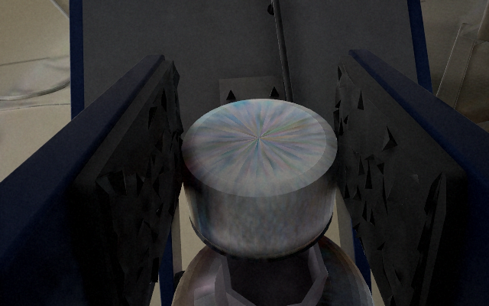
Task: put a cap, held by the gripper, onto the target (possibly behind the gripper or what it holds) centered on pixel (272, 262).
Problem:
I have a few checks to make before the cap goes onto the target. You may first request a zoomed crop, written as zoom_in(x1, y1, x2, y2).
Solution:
zoom_in(120, 26, 400, 306)
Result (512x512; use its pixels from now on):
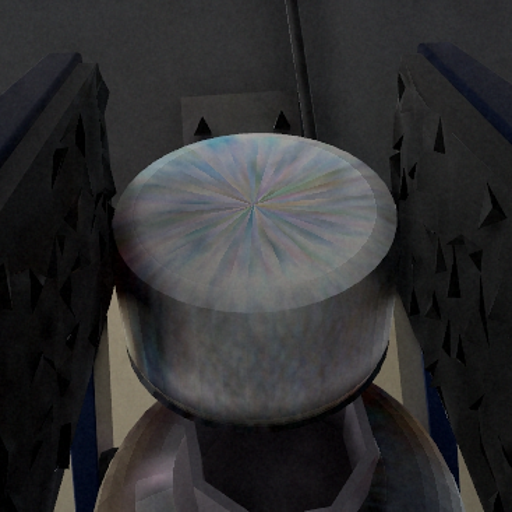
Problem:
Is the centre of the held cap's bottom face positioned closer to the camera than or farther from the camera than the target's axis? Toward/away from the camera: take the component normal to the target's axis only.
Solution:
farther
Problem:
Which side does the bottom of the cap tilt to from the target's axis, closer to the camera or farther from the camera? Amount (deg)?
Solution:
closer, 11°
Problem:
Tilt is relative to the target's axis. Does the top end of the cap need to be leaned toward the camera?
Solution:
Yes
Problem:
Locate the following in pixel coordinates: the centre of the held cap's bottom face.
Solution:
(256, 323)
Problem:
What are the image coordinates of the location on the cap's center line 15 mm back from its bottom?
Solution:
(252, 229)
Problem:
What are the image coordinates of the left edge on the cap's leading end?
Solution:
(126, 324)
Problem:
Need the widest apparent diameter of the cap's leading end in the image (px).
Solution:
263 px
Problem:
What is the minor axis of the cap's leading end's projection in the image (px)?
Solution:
194 px
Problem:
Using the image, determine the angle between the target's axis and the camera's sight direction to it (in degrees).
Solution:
24°
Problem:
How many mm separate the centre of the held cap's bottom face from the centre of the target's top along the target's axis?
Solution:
18.1 mm
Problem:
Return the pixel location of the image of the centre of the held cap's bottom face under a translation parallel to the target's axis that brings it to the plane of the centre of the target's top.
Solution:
(258, 392)
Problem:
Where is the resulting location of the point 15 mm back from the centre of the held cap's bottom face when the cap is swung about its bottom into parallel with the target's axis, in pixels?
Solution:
(254, 249)
